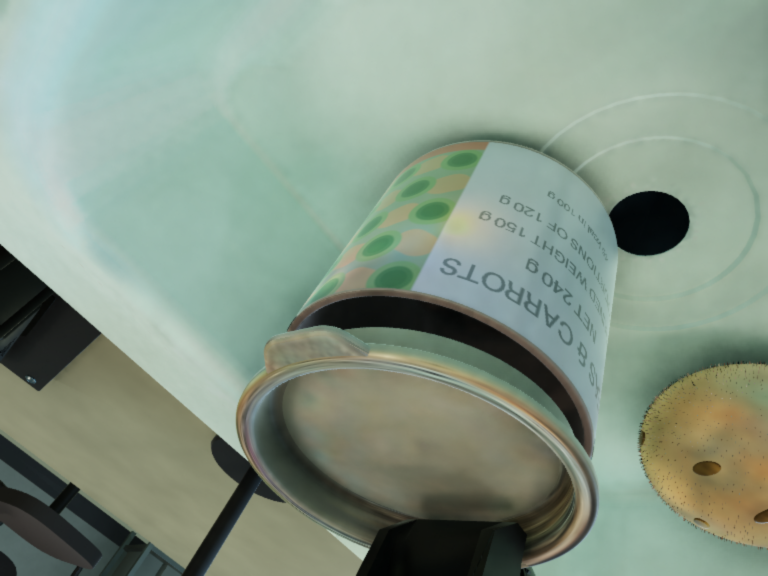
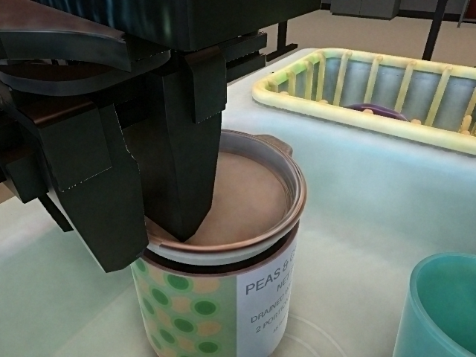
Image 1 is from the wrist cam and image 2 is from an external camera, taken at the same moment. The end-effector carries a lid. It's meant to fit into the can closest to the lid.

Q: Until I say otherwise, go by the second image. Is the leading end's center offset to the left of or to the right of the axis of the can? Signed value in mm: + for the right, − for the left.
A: 0
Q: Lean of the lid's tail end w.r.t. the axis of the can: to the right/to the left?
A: right
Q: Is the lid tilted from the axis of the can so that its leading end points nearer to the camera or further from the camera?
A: further
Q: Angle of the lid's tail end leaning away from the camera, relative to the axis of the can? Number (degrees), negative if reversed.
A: -6
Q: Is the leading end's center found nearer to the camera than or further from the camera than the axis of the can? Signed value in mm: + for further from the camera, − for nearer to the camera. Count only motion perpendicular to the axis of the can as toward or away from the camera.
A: 0
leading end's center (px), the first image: (415, 438)
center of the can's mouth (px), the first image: (423, 414)
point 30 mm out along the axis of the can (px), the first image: (364, 561)
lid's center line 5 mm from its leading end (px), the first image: (409, 461)
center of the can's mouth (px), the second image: (212, 210)
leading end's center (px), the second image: (210, 198)
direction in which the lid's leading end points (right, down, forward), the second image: [-0.04, 0.78, 0.63]
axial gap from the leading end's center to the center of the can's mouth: 5 mm
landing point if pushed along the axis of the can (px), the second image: (211, 210)
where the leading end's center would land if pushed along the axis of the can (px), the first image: (424, 415)
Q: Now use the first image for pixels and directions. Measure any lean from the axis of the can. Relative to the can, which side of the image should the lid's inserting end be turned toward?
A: Right
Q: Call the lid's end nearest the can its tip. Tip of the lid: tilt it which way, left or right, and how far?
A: 6° to the right
